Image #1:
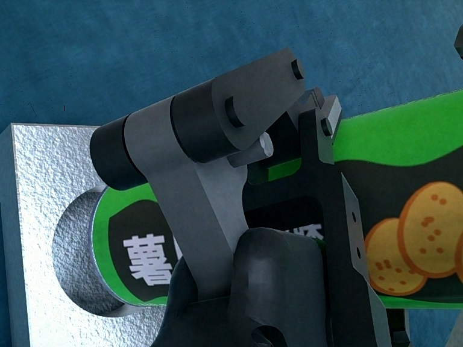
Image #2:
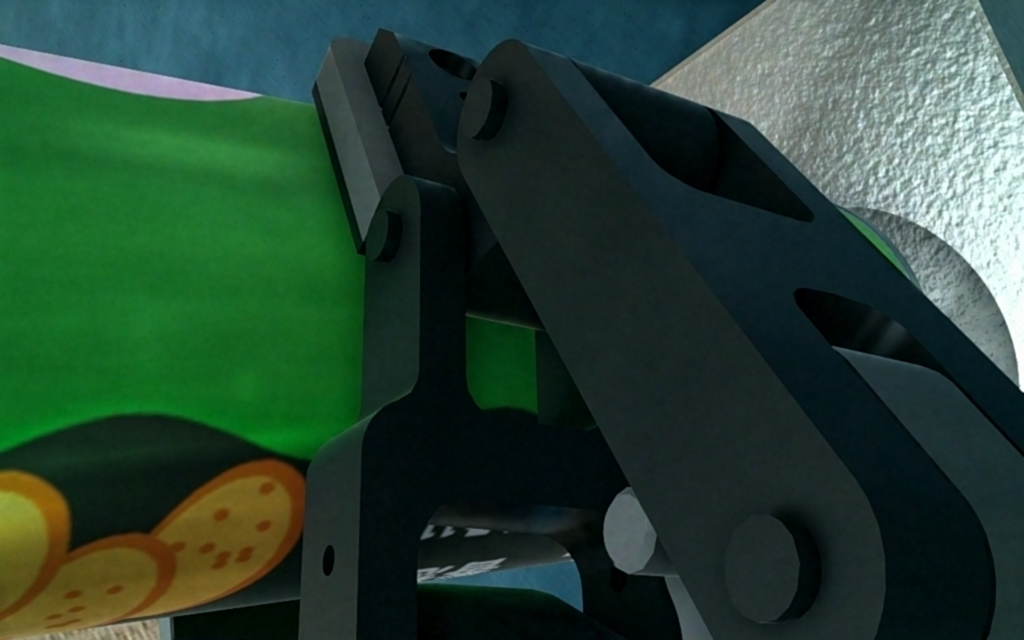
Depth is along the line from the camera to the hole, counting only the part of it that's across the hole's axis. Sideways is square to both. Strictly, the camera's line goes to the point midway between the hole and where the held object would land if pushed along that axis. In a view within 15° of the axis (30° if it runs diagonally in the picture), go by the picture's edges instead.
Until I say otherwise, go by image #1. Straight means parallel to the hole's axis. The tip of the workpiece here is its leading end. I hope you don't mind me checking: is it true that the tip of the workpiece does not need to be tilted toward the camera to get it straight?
Yes

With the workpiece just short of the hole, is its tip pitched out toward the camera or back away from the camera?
Out toward the camera

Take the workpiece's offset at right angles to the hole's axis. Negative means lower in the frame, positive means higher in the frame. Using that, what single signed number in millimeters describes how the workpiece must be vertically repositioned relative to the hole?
-3 mm

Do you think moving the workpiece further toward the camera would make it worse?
No

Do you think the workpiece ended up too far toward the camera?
No

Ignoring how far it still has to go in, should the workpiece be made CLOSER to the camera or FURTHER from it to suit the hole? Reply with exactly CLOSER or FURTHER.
CLOSER
